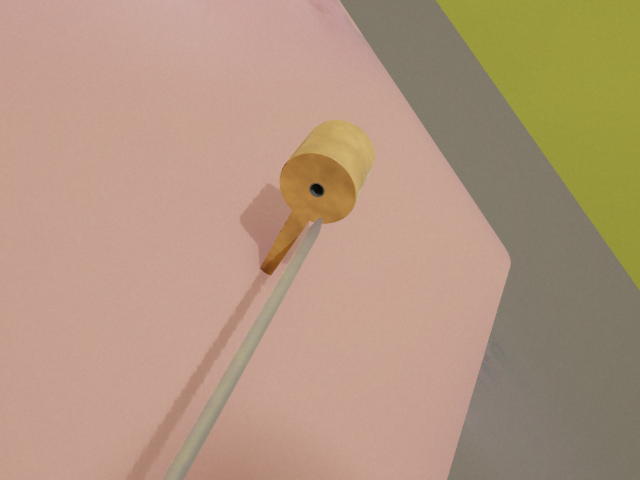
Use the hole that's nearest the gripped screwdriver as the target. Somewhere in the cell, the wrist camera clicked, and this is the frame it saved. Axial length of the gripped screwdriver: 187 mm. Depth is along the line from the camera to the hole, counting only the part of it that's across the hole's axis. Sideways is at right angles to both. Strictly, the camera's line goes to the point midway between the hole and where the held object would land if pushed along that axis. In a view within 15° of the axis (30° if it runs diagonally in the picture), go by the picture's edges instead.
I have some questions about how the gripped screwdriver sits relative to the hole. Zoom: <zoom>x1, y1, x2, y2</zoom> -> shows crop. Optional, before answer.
<zoom>260, 160, 370, 270</zoom>
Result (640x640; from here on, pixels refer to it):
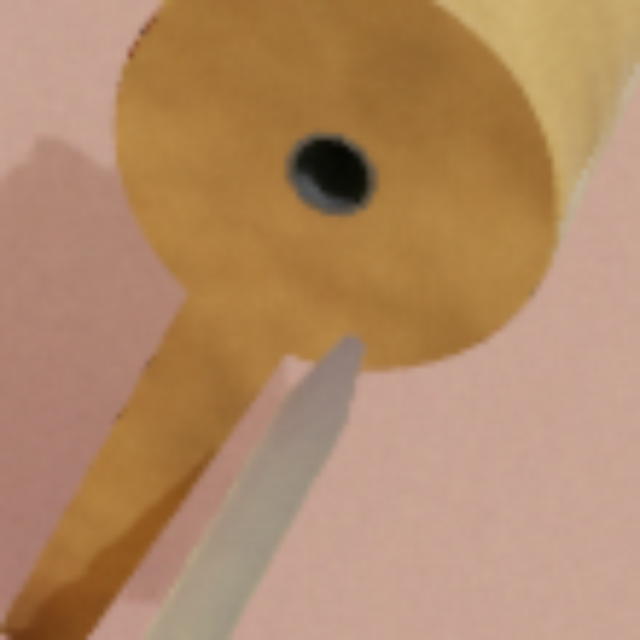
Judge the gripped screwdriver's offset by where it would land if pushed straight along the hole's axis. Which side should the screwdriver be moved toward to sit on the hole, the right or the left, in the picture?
left
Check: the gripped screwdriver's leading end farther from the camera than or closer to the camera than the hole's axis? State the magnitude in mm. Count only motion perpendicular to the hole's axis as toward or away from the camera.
8.3 mm farther
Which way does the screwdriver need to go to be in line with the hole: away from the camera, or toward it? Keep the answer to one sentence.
It needs to go toward the camera.
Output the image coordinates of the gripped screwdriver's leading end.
(352, 345)
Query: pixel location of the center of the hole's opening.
(331, 174)
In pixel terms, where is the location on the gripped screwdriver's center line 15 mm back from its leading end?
(278, 476)
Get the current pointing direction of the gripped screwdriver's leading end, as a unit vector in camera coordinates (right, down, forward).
[0.29, -0.55, 0.78]
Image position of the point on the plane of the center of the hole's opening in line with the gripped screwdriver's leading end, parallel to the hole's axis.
(366, 322)
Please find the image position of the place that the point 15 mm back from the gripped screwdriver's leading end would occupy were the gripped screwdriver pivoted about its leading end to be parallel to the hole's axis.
(276, 479)
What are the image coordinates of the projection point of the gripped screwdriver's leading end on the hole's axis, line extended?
(317, 196)
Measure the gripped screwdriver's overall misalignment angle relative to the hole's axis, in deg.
1
